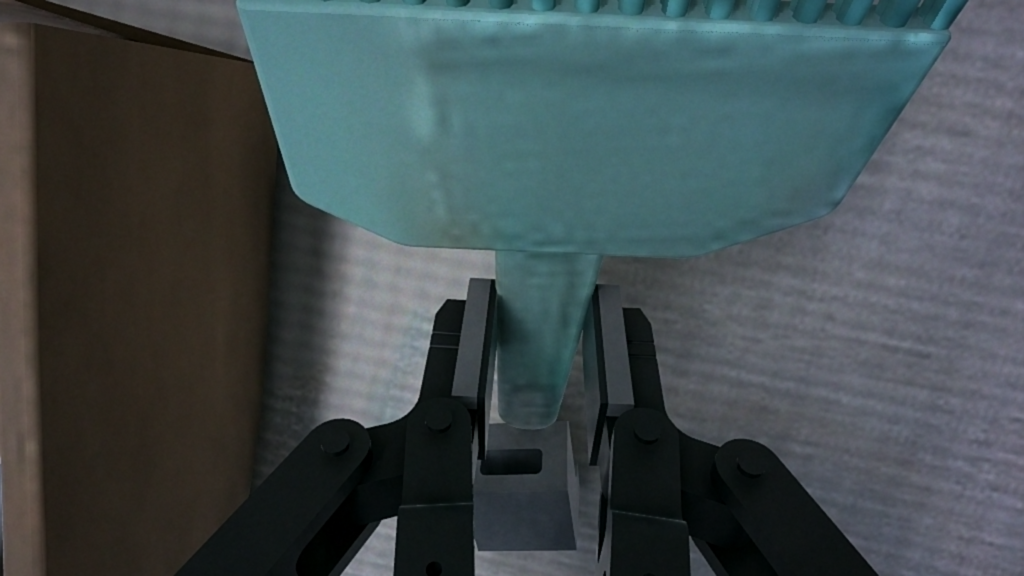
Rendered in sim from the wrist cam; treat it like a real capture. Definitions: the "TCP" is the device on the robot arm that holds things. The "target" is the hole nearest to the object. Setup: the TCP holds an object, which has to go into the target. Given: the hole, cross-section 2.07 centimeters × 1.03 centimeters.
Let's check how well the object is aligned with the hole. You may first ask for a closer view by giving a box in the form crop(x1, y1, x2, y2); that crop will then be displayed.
crop(300, 180, 670, 550)
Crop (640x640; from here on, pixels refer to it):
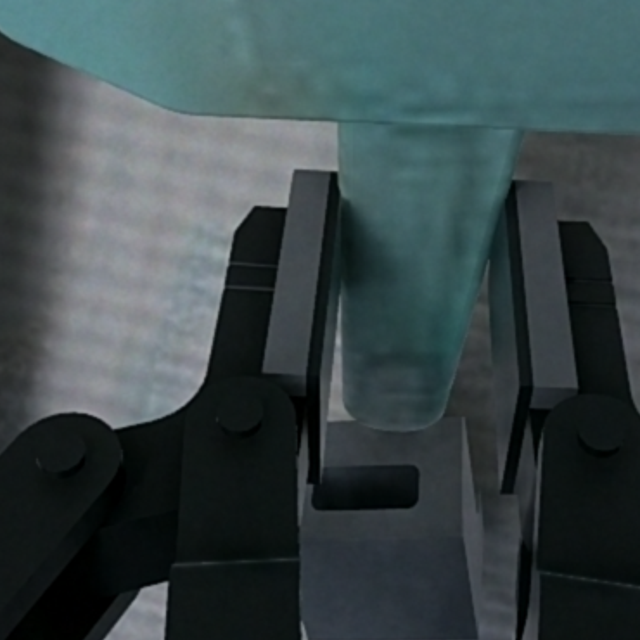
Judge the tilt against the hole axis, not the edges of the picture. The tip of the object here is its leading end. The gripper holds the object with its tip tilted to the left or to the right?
The tip is tilted to the left.
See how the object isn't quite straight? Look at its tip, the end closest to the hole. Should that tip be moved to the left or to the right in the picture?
Right
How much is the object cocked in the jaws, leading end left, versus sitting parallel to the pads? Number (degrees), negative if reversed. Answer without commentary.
2
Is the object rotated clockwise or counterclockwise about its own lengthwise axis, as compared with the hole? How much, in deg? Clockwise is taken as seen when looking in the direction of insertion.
counterclockwise, 1°
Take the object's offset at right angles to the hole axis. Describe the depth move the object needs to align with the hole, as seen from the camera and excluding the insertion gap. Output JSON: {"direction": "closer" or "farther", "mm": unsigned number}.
{"direction": "farther", "mm": 4}
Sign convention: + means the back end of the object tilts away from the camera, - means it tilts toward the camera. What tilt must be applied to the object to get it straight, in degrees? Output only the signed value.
+14
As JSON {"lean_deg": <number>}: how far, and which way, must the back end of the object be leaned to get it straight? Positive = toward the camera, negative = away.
{"lean_deg": -14}
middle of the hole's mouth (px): (365,487)
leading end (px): (393,411)
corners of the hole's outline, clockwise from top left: (315,467), (420,464), (418,508), (309,511)
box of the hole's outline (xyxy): [309, 464, 420, 511]
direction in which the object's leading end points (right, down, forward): [-0.04, 0.64, 0.77]
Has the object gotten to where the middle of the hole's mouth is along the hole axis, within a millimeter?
no
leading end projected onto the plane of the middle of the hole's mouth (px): (408,495)
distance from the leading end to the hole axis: 9 mm
